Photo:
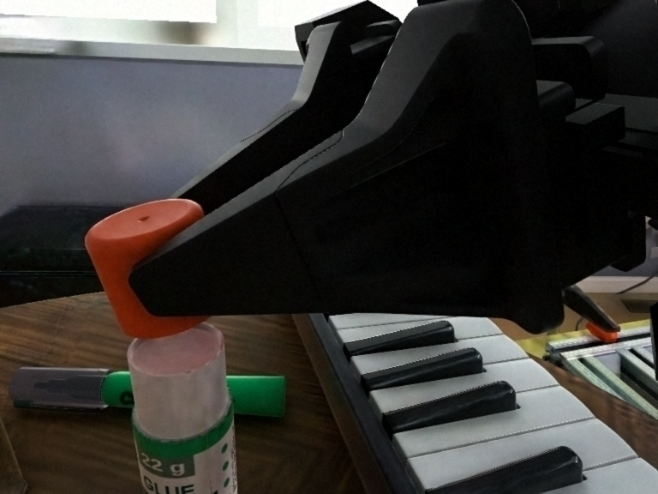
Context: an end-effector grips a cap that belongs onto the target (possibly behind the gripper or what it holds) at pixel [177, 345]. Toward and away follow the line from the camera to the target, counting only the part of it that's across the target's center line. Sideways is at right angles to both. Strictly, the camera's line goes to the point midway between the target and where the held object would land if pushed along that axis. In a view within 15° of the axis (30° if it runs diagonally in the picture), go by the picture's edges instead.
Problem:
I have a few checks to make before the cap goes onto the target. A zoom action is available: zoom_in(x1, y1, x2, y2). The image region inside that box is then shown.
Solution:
zoom_in(0, 200, 260, 460)
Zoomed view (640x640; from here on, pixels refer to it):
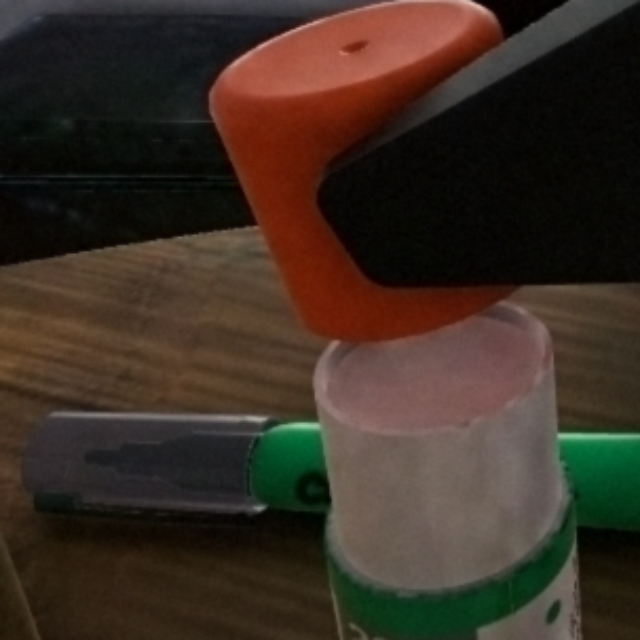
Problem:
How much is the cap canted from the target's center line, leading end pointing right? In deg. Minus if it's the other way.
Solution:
12
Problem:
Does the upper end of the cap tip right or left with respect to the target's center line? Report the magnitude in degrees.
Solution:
12 degrees left
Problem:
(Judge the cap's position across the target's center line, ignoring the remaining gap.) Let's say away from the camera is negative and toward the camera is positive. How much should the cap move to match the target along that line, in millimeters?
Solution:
+1.9 mm
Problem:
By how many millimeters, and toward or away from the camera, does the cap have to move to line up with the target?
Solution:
1.9 mm toward the camera.
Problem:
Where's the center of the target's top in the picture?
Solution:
(436, 359)
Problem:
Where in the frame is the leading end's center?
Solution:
(432, 261)
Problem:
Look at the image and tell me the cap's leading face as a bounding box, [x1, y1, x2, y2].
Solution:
[296, 193, 562, 344]
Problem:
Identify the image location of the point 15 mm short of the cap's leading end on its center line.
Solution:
(383, 127)
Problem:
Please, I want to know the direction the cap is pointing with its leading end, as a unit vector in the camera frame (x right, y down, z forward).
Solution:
[0.15, 0.89, 0.44]
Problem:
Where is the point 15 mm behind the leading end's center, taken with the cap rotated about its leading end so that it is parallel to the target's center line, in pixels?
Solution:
(418, 123)
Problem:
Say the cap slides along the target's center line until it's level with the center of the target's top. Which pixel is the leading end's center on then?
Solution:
(441, 347)
